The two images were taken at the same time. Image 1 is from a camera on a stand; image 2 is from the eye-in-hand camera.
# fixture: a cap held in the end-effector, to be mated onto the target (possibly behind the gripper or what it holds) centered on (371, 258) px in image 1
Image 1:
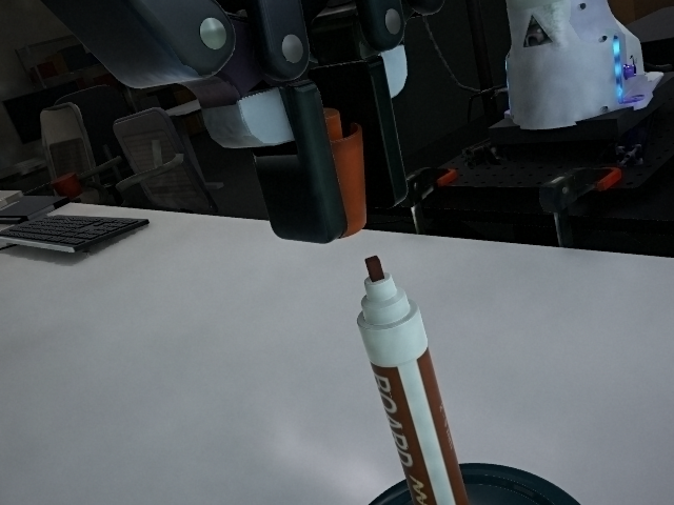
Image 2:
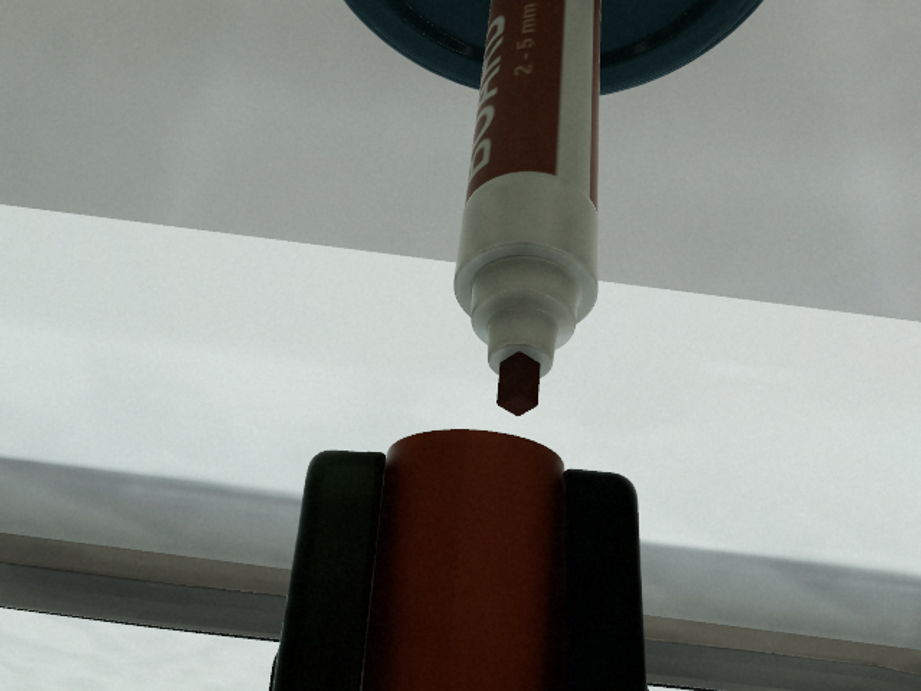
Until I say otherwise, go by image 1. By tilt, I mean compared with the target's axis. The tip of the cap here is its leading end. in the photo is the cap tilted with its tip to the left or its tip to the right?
left
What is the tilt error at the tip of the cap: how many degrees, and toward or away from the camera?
8° away from the camera
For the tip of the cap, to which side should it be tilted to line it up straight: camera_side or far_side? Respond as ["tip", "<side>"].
["tip", "camera_side"]
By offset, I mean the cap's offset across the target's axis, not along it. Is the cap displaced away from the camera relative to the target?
Yes
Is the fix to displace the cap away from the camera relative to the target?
No
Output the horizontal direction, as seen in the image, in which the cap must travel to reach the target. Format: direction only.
right
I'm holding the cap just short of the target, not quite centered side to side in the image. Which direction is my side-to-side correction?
Rightward.
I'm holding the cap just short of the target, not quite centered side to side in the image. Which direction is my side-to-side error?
Leftward.
